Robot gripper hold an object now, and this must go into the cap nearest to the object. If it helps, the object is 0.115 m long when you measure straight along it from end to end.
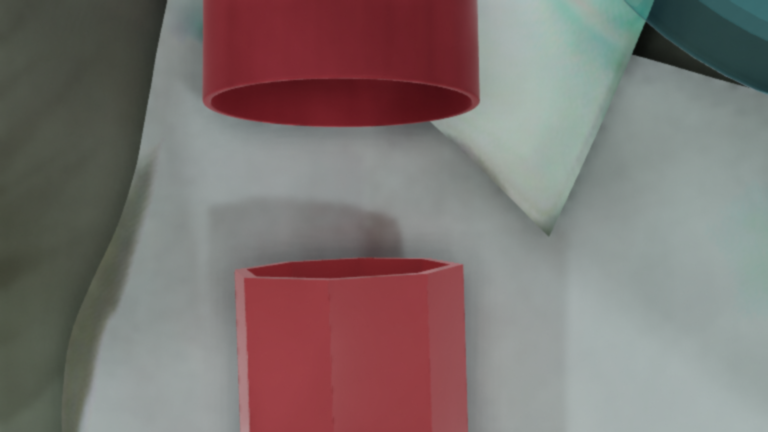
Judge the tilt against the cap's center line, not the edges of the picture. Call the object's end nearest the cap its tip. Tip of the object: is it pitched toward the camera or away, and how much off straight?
Toward, 2.2°
